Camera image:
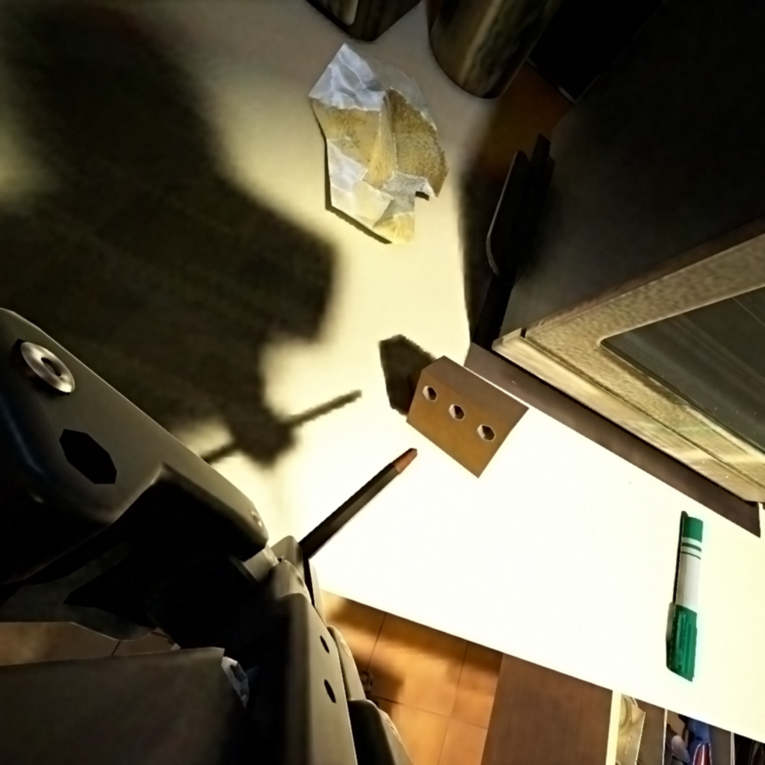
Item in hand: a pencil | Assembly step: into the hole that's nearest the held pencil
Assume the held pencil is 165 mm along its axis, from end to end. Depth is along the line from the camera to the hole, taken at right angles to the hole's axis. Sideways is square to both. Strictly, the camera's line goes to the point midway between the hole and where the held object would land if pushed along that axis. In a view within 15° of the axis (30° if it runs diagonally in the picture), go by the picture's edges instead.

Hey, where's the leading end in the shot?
(417, 448)

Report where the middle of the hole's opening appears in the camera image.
(456, 412)

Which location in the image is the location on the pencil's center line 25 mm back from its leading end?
(383, 479)

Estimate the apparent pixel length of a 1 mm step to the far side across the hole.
1.3

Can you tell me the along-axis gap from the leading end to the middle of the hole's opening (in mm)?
35 mm

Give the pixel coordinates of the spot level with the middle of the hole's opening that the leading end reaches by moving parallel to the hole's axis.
(453, 415)

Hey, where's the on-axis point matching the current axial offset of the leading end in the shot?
(420, 445)

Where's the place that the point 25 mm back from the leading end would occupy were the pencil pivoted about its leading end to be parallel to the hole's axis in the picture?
(384, 479)

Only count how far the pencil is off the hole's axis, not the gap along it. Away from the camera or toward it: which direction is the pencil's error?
Away from the camera.

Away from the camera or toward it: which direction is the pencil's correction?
Toward the camera.

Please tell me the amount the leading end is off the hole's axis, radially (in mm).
4 mm

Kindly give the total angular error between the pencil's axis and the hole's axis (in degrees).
1°
